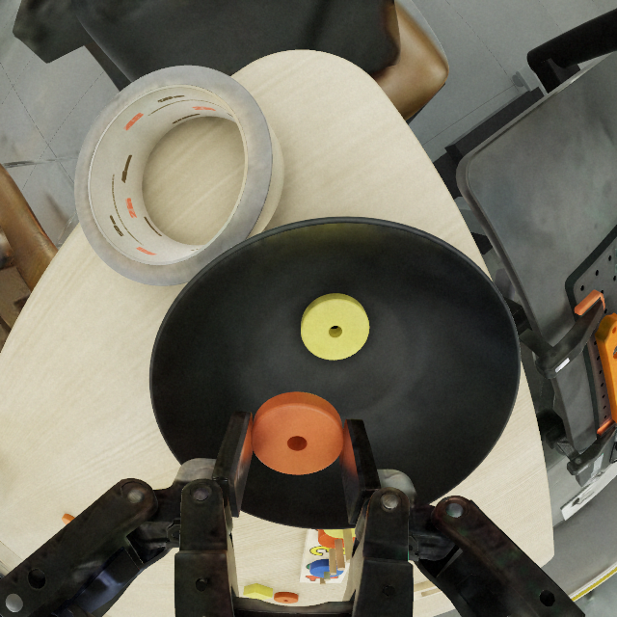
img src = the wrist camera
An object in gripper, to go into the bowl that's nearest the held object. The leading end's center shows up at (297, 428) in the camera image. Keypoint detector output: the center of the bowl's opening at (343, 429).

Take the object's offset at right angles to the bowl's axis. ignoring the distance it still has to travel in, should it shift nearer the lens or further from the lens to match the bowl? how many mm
further from the lens, 4 mm

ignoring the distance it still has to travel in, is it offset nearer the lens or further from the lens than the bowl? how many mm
nearer the lens, 4 mm

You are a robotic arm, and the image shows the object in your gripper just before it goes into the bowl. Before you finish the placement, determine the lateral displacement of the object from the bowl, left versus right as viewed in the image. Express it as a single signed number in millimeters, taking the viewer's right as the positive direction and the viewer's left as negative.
-19 mm

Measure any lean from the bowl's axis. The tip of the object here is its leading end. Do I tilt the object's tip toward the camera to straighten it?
Yes.

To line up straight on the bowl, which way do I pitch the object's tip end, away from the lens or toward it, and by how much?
Toward the lens, 5°

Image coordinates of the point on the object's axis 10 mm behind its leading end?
(297, 443)

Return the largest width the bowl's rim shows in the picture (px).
366

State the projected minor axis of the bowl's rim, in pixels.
302

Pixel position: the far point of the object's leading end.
(300, 460)

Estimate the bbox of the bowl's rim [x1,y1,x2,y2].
[154, 225, 517, 527]

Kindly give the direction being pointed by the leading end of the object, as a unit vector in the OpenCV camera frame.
[-0.02, -0.25, 0.97]

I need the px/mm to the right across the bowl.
2.4

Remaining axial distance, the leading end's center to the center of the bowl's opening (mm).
2 mm

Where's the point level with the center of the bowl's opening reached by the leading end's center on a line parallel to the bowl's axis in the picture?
(297, 424)

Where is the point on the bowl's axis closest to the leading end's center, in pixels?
(343, 432)
